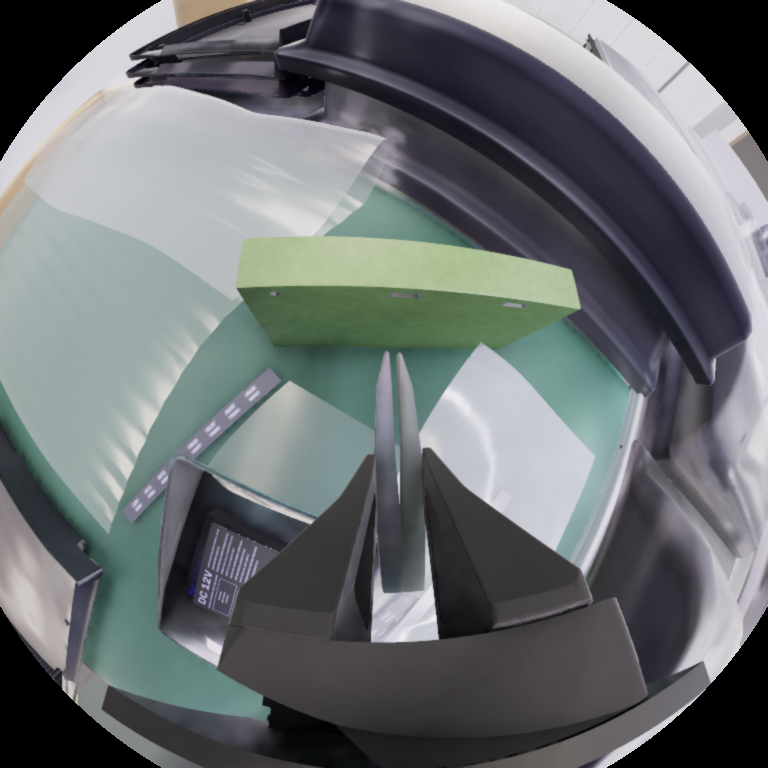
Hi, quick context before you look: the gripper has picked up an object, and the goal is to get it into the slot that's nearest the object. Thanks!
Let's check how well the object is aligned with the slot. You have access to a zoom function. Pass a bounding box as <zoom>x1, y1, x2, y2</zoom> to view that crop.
<zoom>280, 230, 490, 440</zoom>
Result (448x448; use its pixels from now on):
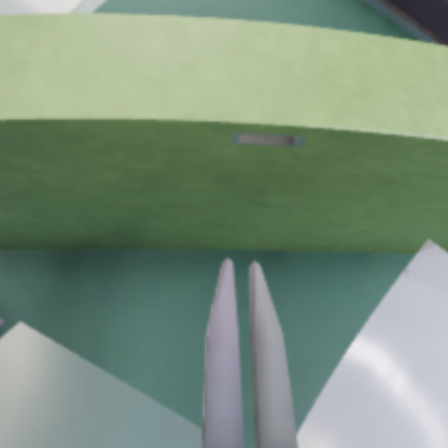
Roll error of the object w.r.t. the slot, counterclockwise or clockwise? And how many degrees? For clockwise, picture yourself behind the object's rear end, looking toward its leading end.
1° clockwise
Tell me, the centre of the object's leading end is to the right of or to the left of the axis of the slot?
left
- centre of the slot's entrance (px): [268, 139]
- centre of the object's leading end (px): [240, 258]
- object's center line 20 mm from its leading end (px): [245, 361]
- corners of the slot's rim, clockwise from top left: [240, 133], [300, 137], [294, 145], [236, 142]
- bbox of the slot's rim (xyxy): [236, 133, 300, 145]
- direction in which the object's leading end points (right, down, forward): [-0.04, -0.98, 0.17]
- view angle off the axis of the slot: 66°
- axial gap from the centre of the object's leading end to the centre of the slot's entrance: 24.7 mm
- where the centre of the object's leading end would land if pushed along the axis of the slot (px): [235, 141]
